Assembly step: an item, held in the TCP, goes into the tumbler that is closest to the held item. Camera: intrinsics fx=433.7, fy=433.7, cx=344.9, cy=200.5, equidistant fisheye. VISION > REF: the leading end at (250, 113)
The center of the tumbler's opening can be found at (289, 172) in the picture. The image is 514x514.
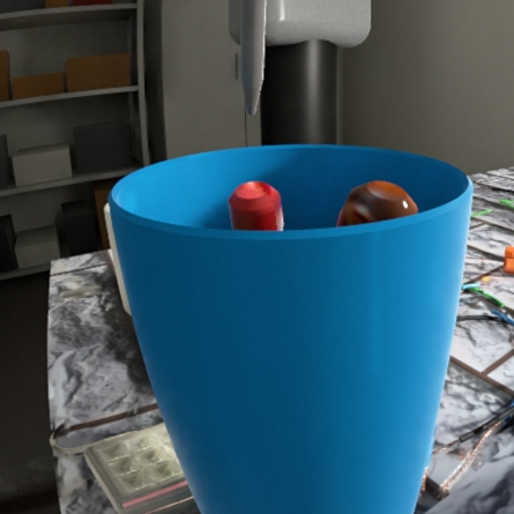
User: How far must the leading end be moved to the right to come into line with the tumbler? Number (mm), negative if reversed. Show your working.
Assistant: Leading end at (250, 113), tumbler at (289, 172)
Gap along the axis ≈ 14.0 mm
Pushed straight in, it lands at (252, 172)
Its miss has a component of 36.6 px to the left
Scale that way ≈ 4.26 px/mm
Offset = 36.6 / 4.26 = 8.6 mm
So: 8.6

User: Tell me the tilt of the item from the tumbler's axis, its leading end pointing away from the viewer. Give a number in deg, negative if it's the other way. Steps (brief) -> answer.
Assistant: If it were straight, the item would be seen about 86° from end-on
It's seen about 60° from end-on
Its upper end leans 86 - 60 = 26° toward the viewer, so its leading end points away from the viewer
So: 26
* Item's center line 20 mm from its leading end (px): (260, 31)
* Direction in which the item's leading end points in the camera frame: [-0.21, 0.75, 0.63]
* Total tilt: 26 deg
